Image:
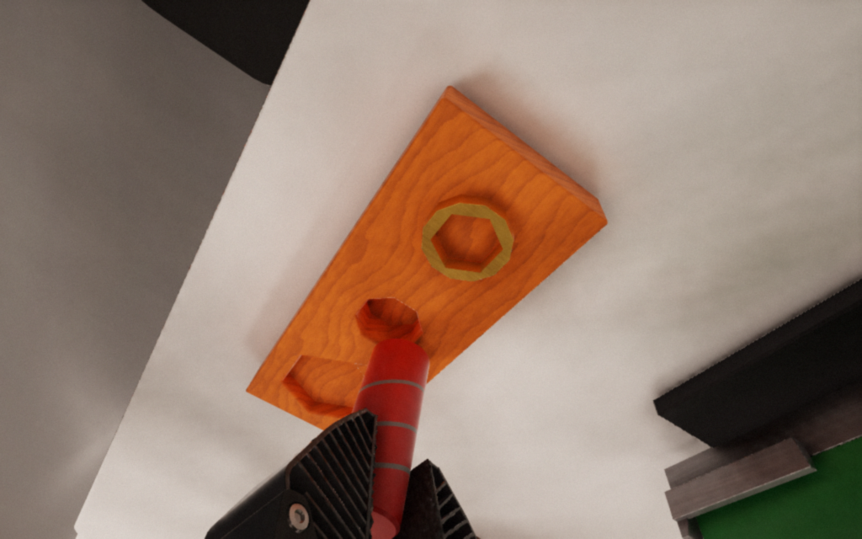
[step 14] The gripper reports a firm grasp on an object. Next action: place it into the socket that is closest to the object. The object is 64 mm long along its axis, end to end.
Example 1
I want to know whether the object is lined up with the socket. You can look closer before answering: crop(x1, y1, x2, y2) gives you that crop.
crop(280, 250, 540, 510)
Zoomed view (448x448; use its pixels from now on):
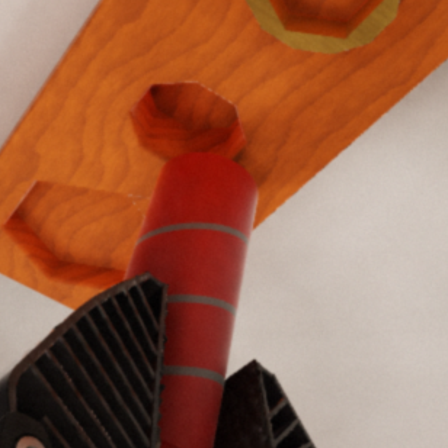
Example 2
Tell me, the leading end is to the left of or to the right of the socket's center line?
Right
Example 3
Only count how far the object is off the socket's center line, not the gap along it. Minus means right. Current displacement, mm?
-8.8 mm
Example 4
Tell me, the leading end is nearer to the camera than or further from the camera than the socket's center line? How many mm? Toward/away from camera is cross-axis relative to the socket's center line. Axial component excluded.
Further, 8.4 mm
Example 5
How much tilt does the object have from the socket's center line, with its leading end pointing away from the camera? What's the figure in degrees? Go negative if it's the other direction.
-1
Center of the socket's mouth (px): (186, 127)
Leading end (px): (208, 185)
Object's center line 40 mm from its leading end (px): (168, 340)
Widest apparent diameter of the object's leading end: 101 px
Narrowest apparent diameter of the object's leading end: 68 px
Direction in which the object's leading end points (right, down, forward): [0.13, -0.58, 0.81]
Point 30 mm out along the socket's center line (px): (154, 225)
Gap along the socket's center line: 8.2 mm
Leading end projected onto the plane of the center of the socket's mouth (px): (214, 161)
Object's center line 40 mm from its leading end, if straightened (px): (168, 339)
